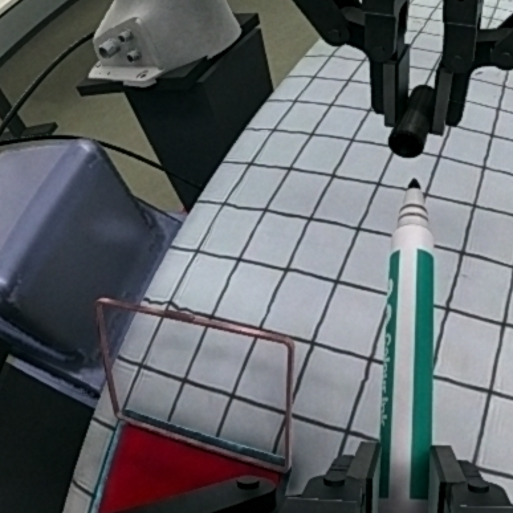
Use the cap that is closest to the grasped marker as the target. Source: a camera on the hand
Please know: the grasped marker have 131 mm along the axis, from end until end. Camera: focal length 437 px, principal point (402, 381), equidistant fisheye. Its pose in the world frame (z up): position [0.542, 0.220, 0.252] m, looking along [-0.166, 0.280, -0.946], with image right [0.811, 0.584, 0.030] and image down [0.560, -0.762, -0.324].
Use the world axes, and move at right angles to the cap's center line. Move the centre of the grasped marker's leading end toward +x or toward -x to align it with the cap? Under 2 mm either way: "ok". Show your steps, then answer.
Move to the right ≈ -8.3 mm, along [0.91, 0.38, -0.20]
Move away from the viewer ≈ -1.6 mm, along [-0.18, -0.09, -0.98]
x: -8.3 × 0.91 + -1.6 × -0.18 = -7.3 mm
Answer: -x
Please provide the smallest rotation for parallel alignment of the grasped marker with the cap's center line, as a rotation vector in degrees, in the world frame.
[-3, -1, -11]
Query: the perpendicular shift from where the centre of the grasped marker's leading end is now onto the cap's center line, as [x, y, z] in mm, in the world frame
[-7.3, -3.0, 3.2]
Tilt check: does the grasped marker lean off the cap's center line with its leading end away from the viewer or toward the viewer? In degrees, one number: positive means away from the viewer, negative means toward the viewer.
-1
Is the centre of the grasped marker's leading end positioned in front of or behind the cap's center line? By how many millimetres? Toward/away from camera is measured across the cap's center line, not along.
1.6 mm behind
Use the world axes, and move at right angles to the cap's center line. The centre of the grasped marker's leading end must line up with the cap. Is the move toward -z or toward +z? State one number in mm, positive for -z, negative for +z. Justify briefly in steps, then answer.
Move to the right ≈ -8.3 mm, along [0.91, 0.38, -0.20]
Move away from the viewer ≈ -1.6 mm, along [-0.18, -0.09, -0.98]
z: -8.3 × -0.2 + -1.6 × -0.98 = 3.2 mm
Answer: -3.2
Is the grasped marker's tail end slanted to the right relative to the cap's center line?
yes
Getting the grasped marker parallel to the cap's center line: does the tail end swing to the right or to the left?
left
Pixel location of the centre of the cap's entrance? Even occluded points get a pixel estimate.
(405, 145)
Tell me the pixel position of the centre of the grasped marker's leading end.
(414, 179)
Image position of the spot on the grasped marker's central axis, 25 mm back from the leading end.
(412, 226)
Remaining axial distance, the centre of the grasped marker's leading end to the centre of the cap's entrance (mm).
17.4 mm
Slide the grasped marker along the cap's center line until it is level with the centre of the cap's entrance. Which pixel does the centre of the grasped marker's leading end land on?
(422, 153)
